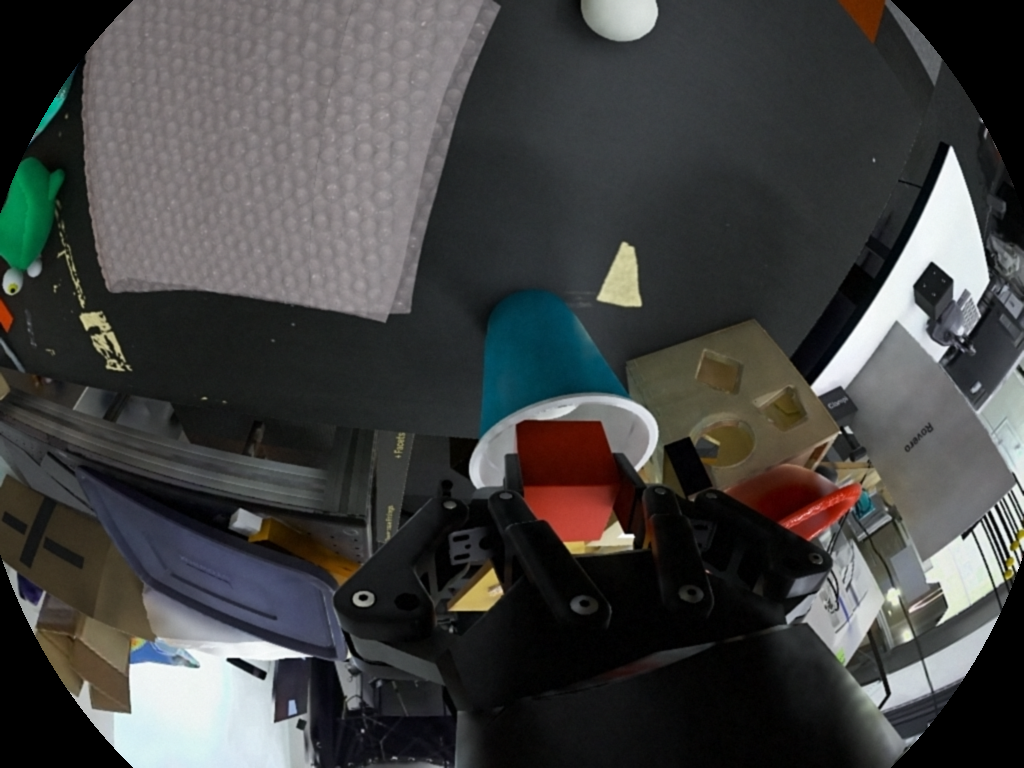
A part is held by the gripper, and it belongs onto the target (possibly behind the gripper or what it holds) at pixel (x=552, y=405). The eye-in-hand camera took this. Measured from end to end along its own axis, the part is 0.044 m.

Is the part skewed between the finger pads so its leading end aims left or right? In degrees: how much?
left, 0.7 degrees

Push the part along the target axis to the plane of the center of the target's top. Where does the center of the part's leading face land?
x=543, y=408

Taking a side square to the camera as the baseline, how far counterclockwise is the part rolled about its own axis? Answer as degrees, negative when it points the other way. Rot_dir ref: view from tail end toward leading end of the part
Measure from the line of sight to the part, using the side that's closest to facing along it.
-14.0

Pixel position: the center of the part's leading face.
x=554, y=451

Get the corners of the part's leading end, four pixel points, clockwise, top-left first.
x=515, y=418, x=601, y=420, x=586, y=478, x=511, y=478

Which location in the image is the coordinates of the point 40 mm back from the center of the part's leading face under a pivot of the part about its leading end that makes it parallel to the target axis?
x=569, y=518

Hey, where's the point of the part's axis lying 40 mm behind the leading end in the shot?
x=563, y=510

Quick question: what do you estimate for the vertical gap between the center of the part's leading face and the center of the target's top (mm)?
31 mm

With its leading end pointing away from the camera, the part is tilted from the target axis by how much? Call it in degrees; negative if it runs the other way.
12.9

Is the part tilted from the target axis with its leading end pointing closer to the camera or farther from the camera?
farther

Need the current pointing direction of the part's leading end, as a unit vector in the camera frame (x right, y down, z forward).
[-0.03, -0.55, 0.84]
